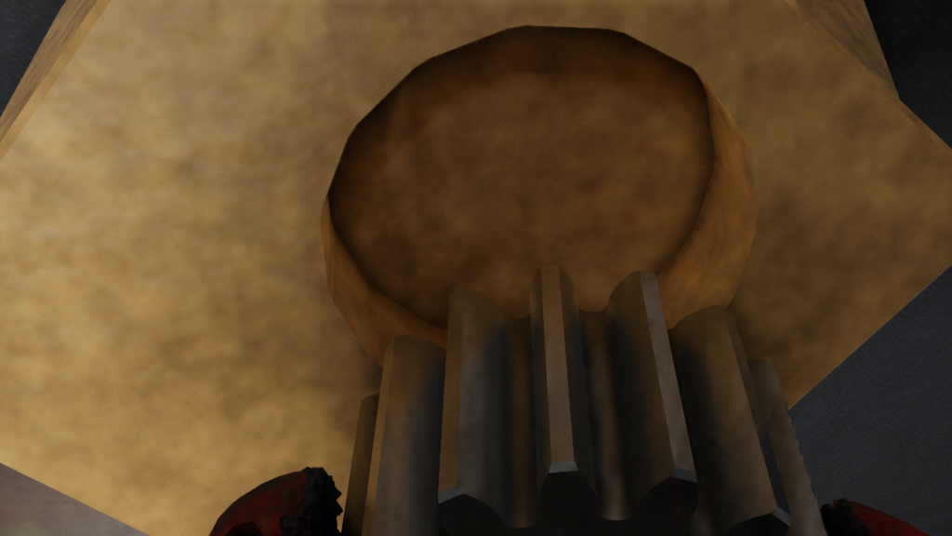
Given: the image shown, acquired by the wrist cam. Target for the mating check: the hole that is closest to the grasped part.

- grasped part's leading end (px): [569, 434]
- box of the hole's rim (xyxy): [321, 27, 756, 415]
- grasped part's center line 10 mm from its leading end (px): [575, 508]
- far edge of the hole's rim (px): [590, 406]
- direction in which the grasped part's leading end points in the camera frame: [0.02, -0.58, 0.82]
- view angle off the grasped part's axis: 44°
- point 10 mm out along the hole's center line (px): [558, 290]
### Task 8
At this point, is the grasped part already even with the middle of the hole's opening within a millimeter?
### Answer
no
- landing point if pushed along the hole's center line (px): [555, 383]
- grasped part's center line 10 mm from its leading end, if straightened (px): [587, 501]
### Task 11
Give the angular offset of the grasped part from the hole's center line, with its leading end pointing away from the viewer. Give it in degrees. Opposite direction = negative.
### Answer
-3
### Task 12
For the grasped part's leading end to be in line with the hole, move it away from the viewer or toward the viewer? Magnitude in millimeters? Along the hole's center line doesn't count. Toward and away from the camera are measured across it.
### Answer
toward, 17.7 mm
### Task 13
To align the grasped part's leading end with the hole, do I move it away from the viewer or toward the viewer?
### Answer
toward
